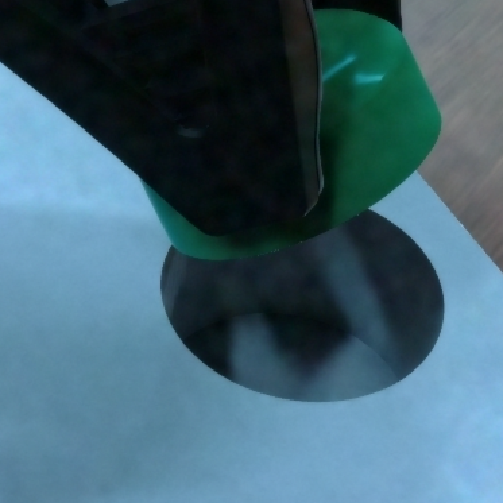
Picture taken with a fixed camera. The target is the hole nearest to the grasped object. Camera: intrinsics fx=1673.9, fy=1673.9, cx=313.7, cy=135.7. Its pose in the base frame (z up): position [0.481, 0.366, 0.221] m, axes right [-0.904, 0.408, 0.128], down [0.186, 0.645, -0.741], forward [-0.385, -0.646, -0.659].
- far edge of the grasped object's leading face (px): [331, 101]
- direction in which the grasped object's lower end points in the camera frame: [0.40, 0.83, 0.39]

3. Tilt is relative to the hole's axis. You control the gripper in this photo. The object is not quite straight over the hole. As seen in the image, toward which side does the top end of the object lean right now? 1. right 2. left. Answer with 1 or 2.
2

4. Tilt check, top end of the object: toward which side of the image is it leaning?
Left

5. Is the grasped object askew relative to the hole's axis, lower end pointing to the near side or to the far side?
near side

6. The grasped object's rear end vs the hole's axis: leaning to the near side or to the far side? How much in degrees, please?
far side, 14°

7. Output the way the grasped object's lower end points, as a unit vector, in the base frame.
[-0.36, 0.45, -0.82]
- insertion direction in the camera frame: [-0.13, 0.74, 0.66]

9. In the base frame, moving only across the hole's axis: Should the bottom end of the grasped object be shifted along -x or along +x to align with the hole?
-x
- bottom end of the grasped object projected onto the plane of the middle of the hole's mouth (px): [283, 286]

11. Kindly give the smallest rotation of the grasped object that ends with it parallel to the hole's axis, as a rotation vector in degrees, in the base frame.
[-27, -22, 0]
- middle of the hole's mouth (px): [303, 289]
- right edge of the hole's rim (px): [444, 314]
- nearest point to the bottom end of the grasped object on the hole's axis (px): [324, 175]

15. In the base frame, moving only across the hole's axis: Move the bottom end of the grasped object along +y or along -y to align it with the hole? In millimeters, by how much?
+y, 1.4 mm
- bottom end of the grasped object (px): [303, 172]
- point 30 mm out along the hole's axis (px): [331, 137]
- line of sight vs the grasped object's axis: 66°
